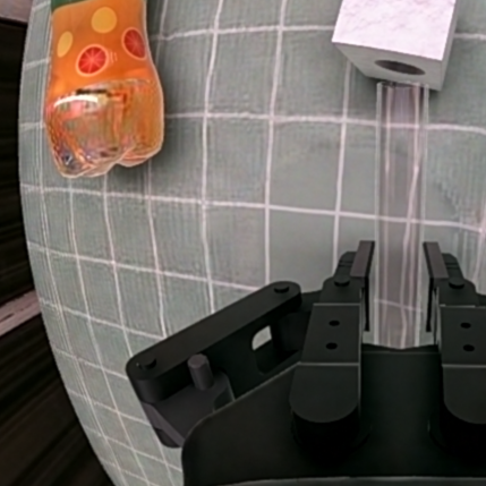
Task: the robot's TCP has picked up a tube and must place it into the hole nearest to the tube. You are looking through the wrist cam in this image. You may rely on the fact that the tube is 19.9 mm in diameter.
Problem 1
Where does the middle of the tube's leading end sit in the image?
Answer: (403, 84)

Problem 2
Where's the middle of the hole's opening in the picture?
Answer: (399, 67)

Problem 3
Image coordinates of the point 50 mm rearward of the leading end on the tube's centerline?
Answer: (399, 209)

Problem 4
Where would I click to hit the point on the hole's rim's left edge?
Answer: (374, 62)

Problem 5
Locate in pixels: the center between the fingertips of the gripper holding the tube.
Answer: (398, 268)

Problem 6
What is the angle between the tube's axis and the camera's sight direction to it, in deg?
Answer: 82°

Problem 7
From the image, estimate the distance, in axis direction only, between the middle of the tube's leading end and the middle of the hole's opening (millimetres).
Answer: 6.7 mm

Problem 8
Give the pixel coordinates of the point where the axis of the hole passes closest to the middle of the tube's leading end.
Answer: (396, 83)

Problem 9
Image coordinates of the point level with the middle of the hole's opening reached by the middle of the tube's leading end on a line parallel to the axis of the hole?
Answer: (406, 68)

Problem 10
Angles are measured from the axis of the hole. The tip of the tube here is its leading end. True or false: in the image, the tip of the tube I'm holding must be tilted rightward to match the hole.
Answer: True

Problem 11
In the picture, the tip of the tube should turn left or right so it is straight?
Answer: right

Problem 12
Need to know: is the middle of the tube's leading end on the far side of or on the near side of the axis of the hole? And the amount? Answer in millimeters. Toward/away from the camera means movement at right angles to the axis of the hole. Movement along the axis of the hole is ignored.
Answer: Unclear from this view: probably between 7.0 mm to the near side and 3.0 mm to the far side. A closer look or another angle would help.

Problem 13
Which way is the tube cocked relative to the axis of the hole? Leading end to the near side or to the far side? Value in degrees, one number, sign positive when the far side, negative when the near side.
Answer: -1

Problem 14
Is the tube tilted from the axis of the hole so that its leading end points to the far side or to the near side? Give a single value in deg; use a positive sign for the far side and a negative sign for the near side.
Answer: -1
